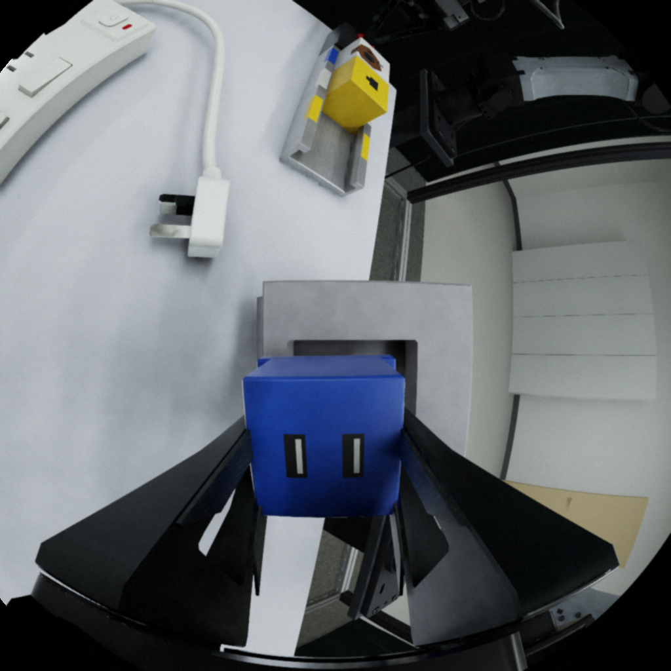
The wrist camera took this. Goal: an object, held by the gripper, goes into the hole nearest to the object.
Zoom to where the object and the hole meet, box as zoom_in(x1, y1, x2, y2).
zoom_in(140, 260, 440, 560)
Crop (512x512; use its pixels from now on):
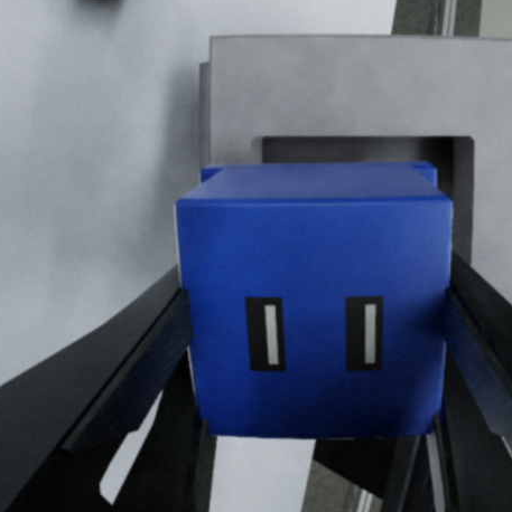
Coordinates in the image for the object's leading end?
(319, 254)
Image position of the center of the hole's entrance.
(364, 232)
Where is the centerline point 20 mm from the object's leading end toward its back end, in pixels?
(317, 283)
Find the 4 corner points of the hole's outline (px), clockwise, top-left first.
(250, 135), (474, 135), (467, 316), (254, 320)
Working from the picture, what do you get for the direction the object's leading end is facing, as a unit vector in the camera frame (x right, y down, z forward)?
[-0.01, -0.06, 1.00]
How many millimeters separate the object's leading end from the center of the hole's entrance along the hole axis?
Can't tell exactly from nearly end-on: roughly 0 to 8 mm. A look from the side would help.
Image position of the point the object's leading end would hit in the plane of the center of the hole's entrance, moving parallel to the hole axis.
(319, 252)
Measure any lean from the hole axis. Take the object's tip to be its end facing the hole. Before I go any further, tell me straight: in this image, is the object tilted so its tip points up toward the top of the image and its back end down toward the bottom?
Yes
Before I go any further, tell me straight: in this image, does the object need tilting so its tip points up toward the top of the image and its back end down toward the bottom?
No
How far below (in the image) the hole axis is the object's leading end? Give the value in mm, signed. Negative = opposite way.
5.2
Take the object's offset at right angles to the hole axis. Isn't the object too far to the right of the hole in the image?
No
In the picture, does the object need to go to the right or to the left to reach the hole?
It needs to go to the right.
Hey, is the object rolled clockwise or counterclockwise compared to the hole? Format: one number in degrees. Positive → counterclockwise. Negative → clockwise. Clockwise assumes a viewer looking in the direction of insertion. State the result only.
0.8
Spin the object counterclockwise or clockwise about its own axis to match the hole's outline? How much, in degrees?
clockwise, 0.8 degrees
